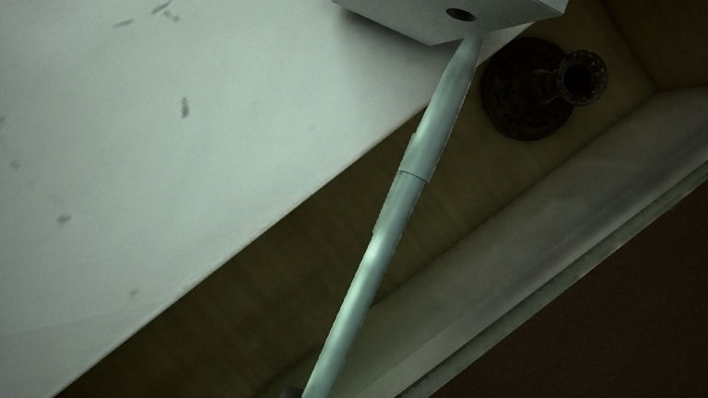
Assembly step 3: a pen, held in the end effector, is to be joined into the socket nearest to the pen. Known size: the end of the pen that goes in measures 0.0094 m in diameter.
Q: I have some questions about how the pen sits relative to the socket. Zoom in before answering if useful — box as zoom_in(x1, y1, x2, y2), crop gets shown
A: zoom_in(370, 0, 570, 200)
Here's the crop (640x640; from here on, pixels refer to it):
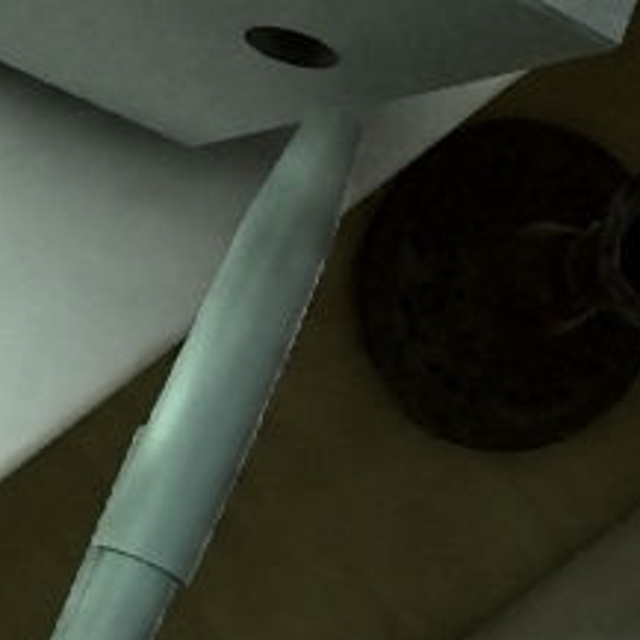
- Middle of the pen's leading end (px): [336, 120]
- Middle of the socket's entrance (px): [291, 48]
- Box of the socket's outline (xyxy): [243, 26, 339, 69]
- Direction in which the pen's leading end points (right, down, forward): [0.41, -0.91, 0.08]
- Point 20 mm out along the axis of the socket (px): [228, 232]
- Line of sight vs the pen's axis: 64.7°
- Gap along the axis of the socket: 7 mm
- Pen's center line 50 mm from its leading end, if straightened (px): [178, 582]
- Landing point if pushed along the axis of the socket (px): [358, 58]
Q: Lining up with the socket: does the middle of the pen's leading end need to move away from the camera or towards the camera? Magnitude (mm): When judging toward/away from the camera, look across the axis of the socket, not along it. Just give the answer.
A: Away, 3 mm
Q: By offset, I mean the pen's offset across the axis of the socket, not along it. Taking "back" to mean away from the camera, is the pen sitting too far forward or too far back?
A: too far forward
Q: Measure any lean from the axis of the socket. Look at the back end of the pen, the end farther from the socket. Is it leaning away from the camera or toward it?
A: Toward it
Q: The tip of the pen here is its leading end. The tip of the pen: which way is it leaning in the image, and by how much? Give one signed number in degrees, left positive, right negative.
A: -4.9°
